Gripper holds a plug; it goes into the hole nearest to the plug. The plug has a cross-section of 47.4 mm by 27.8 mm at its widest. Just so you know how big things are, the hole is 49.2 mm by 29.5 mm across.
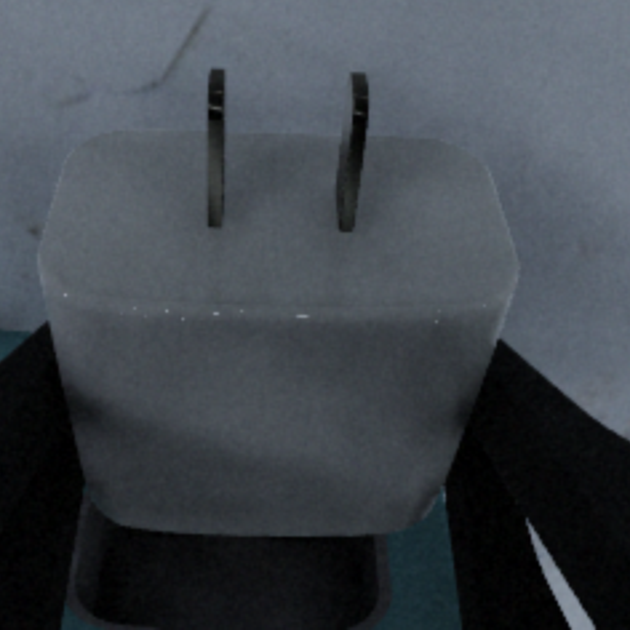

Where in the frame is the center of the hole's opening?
(227, 555)

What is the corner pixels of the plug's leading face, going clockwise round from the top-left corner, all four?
(109, 374), (416, 381), (439, 536), (84, 530)

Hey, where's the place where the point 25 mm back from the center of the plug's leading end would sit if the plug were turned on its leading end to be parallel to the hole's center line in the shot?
(266, 341)

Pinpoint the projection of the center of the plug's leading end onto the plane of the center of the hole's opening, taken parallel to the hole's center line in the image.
(260, 556)

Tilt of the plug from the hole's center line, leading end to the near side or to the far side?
Far side

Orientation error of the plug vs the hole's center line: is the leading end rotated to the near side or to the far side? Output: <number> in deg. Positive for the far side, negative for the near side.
4

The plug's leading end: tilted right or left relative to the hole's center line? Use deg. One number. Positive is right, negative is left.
-1
